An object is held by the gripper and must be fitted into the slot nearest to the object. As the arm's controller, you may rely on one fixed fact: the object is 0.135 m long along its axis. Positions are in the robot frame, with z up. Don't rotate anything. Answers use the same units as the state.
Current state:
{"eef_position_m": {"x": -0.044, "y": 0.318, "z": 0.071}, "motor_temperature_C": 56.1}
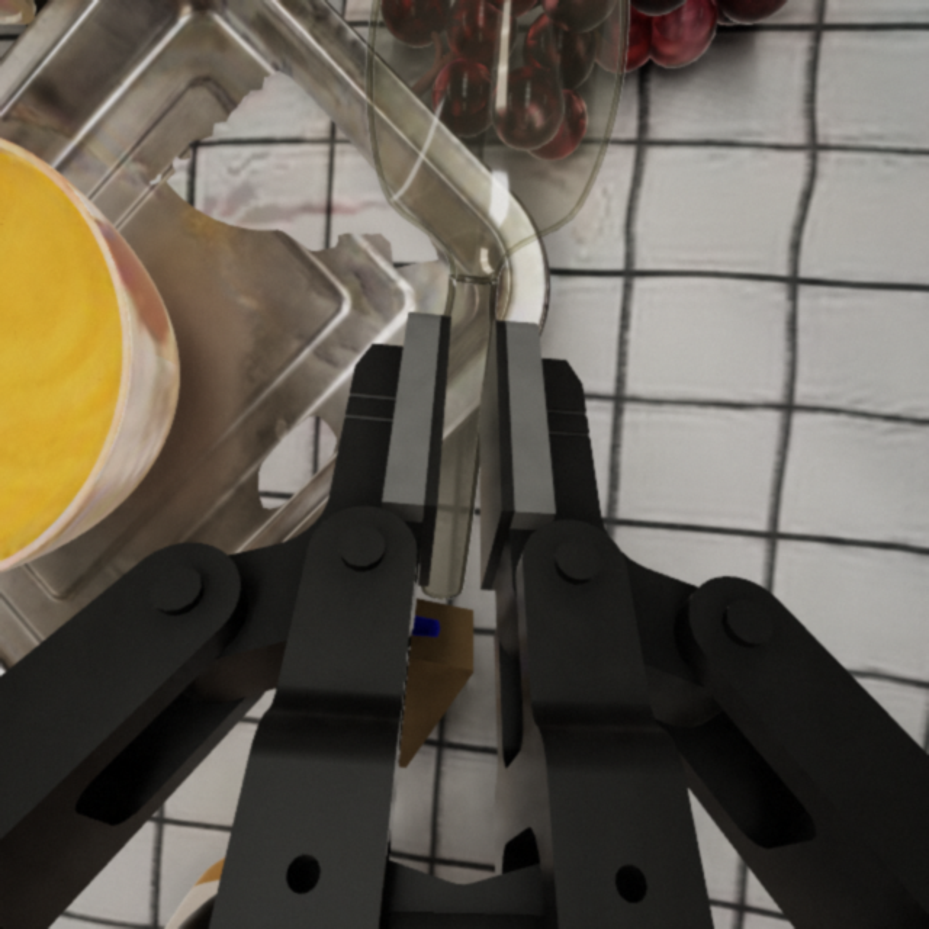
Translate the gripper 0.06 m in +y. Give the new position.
{"x": -0.044, "y": 0.378, "z": 0.071}
